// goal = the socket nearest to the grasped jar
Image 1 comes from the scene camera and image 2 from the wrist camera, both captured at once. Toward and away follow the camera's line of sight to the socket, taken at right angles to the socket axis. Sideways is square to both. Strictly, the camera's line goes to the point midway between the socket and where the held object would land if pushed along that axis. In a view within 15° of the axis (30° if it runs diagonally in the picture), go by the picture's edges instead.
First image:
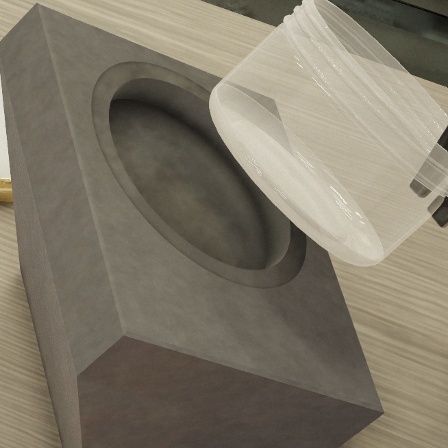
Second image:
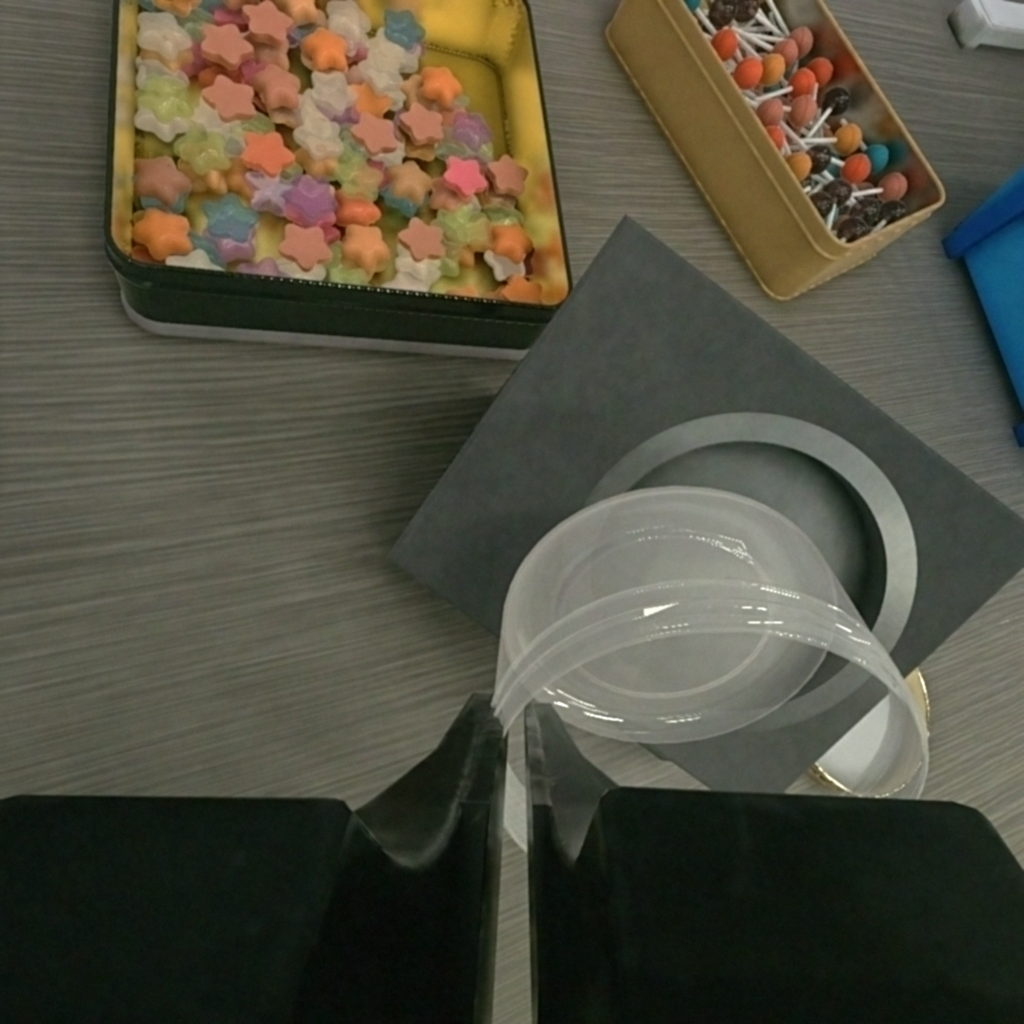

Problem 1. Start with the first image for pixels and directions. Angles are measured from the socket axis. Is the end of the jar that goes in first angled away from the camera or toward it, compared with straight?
toward
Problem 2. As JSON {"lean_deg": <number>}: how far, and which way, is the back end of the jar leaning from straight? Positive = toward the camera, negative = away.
{"lean_deg": -17}
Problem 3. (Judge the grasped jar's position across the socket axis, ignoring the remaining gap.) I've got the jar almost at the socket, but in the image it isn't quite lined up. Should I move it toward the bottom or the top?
top
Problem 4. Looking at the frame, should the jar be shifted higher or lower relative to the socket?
Higher
